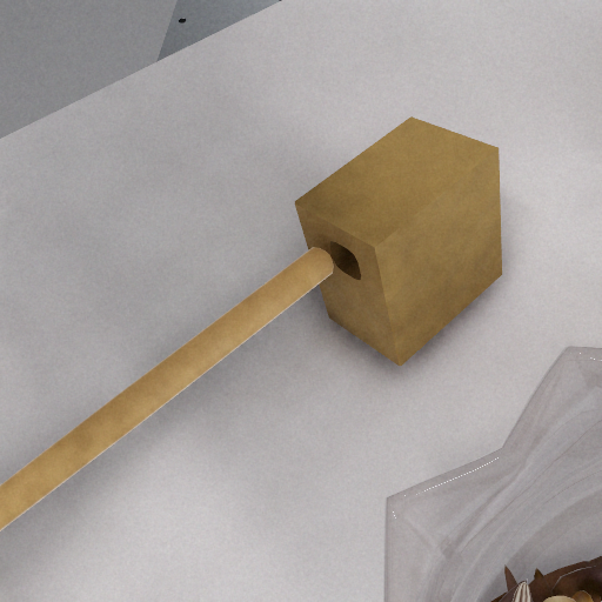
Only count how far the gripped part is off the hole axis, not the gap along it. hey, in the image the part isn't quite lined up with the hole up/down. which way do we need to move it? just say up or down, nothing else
down

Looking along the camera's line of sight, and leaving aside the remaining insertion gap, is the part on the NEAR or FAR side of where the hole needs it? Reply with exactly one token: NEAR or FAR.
FAR
